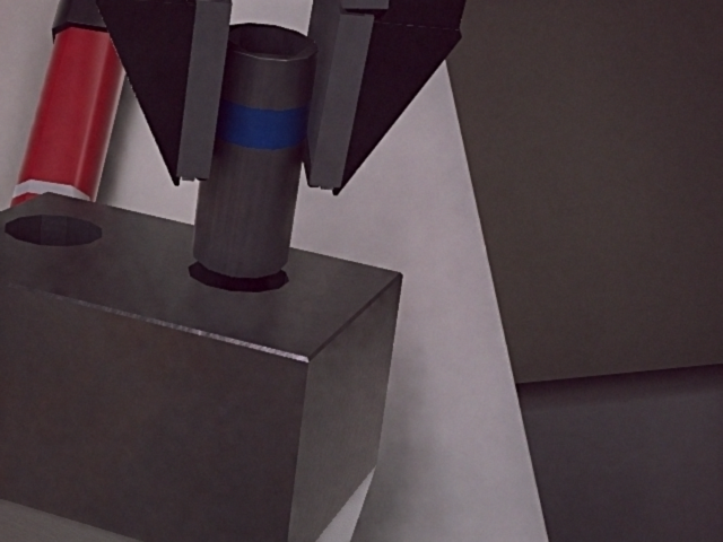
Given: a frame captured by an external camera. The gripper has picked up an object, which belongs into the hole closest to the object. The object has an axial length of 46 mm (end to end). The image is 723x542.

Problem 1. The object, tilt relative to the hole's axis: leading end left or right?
left
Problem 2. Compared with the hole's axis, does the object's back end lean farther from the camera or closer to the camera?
closer
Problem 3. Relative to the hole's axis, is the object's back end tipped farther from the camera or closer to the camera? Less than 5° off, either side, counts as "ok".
closer
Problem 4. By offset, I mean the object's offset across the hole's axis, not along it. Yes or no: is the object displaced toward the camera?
No
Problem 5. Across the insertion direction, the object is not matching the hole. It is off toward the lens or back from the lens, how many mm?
Back from the lens, 2.5 mm.
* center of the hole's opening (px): (238, 274)
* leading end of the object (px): (239, 255)
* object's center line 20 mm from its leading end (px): (251, 165)
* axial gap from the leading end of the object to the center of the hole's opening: 3.2 mm
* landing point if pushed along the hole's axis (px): (238, 269)
